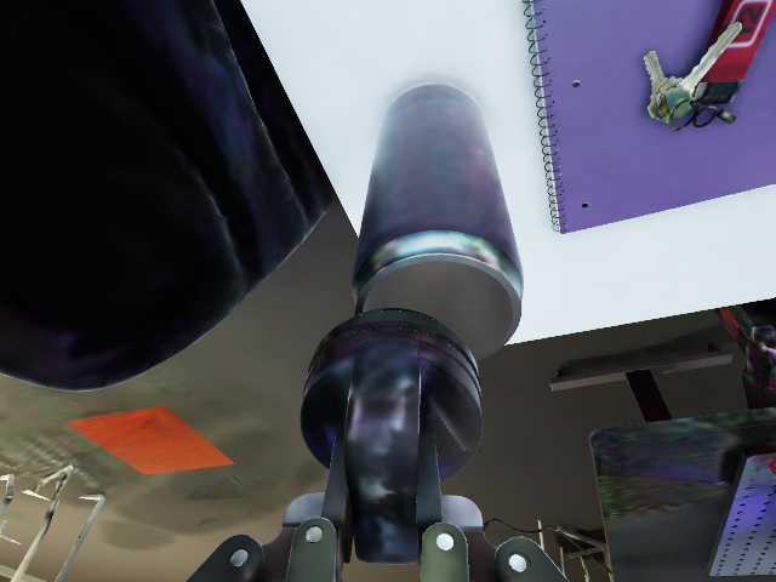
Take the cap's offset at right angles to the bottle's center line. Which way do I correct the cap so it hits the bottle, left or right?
right

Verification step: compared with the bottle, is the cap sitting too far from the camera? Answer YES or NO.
YES

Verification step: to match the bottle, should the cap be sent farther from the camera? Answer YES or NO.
NO

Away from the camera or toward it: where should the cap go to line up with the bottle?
Toward it

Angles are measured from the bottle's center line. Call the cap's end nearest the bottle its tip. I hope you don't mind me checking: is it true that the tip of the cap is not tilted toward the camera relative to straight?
Yes

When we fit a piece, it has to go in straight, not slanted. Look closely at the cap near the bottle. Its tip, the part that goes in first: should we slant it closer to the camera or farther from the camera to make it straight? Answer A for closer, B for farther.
A
